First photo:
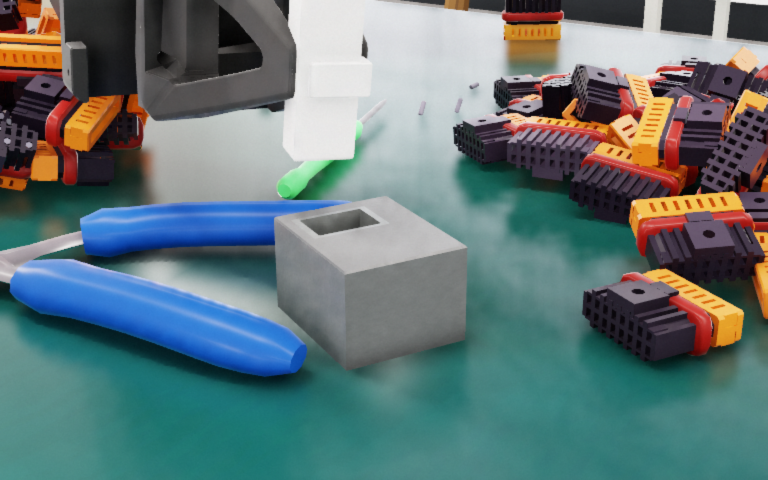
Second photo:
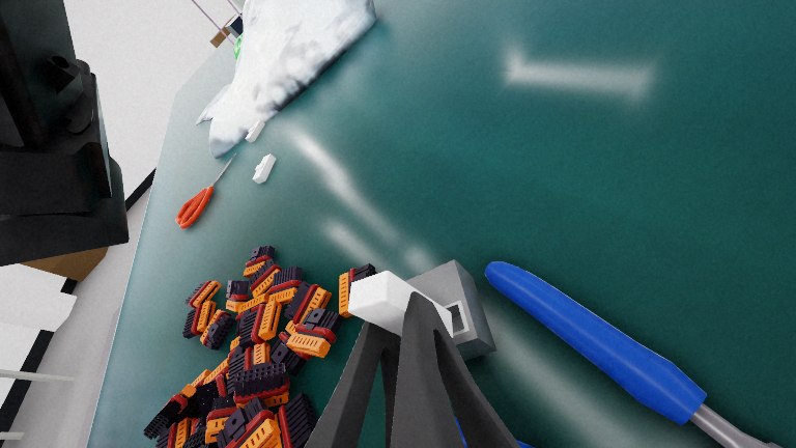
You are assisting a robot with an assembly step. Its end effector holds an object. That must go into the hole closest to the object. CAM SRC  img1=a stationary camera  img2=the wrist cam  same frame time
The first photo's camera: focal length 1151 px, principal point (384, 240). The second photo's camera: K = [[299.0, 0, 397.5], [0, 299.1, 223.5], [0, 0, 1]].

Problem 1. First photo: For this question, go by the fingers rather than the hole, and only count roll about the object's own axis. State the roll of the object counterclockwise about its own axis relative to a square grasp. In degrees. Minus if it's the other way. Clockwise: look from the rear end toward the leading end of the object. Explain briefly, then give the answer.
Across its leading end, its midline runs from (287, 155) to (347, 153)
Square in the fingers, that would run from (289, 156) to (346, 151)
So it's rolled about 8° clockwise
Answer: -8
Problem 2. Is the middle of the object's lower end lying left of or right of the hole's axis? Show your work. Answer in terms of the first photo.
Leading end at (317, 154), hole at (340, 221)
Gap along the axis ≈ 18.1 mm
Pushed straight in, it lands at (319, 213)
Its miss has a component of 20.2 px left
Scale that way ≈ 3.45 px/mm
Offset = 20.2 / 3.45 = 5.9 mm
Answer: Left
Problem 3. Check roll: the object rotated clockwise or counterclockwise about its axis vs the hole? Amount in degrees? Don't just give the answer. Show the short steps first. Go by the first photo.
Across its leading end, its midline runs from (287, 155) to (347, 153)
Matched to the hole, that would run from (289, 157) to (345, 151)
So it's rolled about 9° clockwise
Answer: Clockwise, 9 deg
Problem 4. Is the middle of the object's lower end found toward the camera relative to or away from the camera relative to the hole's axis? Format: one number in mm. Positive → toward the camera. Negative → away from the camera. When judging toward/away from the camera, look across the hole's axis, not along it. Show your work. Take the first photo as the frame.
The first photo: leading end at (317, 154), hole at (340, 221)
The second photo: leading end at (435, 329), hole at (444, 322)
Let g be the gap along the axis, d the offset away from the first photo's camera, and s the offset to the right in the first photo
s ≈ -5.9 mm
In the first photo it looks 19.5 mm out along the axis: 0.93 g + 0.36 d = 19.5
In the second photo it looks 4.7 mm across the axis (down is positive): 0.93 d + 0.36 s = 4.7
Solving: g = 18.1 mm, d = 7.3 mm
Answer: -7.3
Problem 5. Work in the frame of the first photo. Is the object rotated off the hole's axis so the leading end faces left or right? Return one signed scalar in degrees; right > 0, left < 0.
-5
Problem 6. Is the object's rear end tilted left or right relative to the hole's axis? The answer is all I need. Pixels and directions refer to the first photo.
Right
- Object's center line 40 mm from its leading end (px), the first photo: (326, 16)
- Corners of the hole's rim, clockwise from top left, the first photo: (299, 220), (359, 208), (381, 223), (319, 235)
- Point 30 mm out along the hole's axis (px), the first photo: (337, 121)
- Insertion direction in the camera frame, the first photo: [0.01, 0.93, 0.38]
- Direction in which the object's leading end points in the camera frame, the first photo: [-0.08, 0.92, 0.40]
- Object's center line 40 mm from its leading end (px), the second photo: (380, 298)
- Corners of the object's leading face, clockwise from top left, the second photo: (419, 320), (452, 312), (454, 339), (419, 345)
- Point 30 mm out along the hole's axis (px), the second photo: (415, 304)
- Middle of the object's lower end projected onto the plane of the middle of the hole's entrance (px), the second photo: (452, 338)
